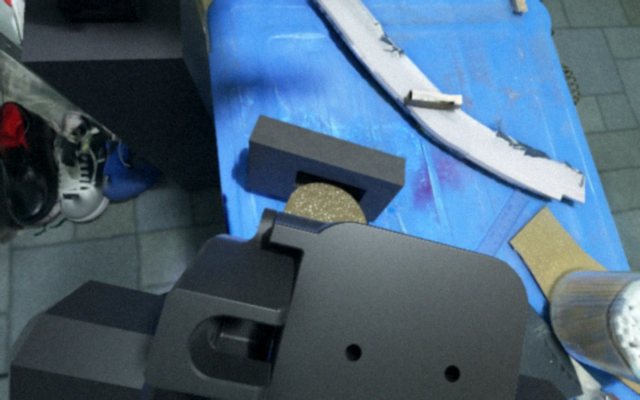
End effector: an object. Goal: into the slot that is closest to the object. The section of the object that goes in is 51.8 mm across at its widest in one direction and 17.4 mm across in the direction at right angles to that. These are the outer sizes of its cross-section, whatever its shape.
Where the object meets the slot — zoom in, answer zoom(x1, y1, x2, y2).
zoom(270, 120, 420, 270)
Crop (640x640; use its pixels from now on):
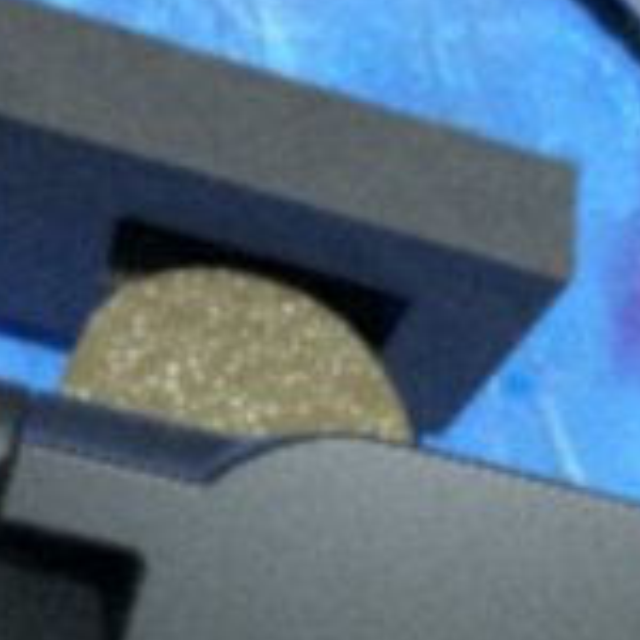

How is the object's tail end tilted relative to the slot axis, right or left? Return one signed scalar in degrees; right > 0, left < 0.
0.2

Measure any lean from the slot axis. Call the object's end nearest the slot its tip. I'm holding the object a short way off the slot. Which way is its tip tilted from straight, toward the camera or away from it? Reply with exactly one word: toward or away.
away

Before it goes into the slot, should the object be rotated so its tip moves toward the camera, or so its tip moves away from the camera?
It should be rotated so its tip moves toward the camera.

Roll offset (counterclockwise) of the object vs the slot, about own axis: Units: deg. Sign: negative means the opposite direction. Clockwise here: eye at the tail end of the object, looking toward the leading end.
0.1
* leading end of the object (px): [249, 302]
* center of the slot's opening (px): [252, 290]
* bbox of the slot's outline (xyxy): [99, 213, 416, 361]
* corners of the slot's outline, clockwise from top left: [117, 213], [416, 300], [375, 361], [99, 282]
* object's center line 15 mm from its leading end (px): [236, 365]
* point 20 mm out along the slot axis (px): [234, 378]
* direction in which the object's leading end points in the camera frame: [0.17, -0.78, 0.60]
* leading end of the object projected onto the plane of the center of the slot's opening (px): [253, 285]
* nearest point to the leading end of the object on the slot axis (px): [249, 307]
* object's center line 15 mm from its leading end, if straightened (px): [236, 368]
